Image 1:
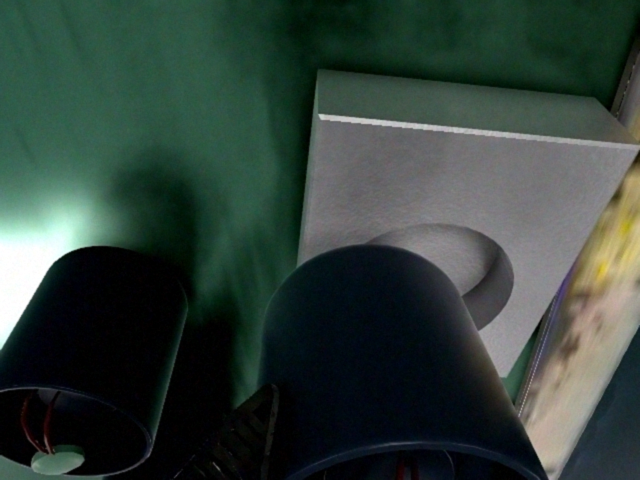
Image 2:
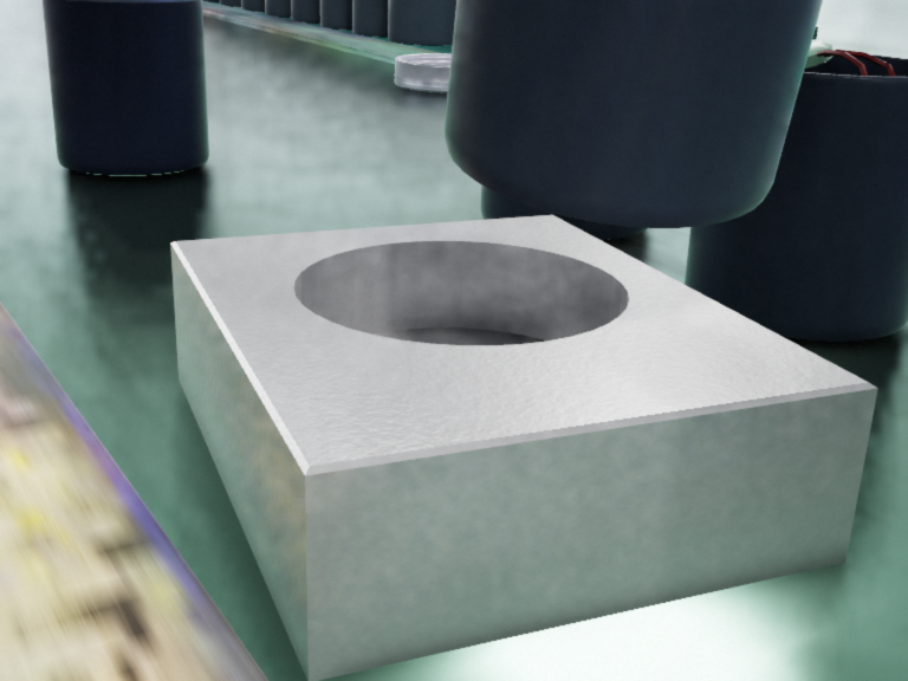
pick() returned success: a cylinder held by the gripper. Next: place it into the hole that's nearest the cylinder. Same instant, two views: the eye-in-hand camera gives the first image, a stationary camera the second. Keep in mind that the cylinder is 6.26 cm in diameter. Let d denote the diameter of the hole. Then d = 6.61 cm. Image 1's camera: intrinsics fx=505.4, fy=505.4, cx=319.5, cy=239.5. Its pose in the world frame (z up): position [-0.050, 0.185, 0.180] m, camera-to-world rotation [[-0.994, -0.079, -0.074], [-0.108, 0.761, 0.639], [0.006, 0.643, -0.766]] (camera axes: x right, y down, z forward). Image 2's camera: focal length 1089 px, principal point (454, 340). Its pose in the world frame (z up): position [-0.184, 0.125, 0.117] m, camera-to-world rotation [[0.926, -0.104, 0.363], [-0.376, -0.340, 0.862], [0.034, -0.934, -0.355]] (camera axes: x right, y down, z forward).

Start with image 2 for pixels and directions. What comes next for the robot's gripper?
Tilt the cylinder's back end 5° to the left and 10° further from the camera, pivoting on its leading end. Shift the cylinder 2.65 cm to the left and 0.33 cm nearer to the camera. Then push it straight in.
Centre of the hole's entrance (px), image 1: (421, 293)
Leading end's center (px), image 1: (363, 327)
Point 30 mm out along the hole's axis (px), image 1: (436, 361)
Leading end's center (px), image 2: (605, 161)
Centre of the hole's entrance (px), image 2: (461, 285)
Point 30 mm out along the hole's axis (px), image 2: (467, 135)
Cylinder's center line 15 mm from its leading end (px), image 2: (618, 85)
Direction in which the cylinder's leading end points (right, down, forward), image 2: [-0.10, 0.85, 0.52]
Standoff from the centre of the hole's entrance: 2.56 cm
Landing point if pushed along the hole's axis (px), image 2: (594, 288)
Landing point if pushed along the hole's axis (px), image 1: (357, 271)
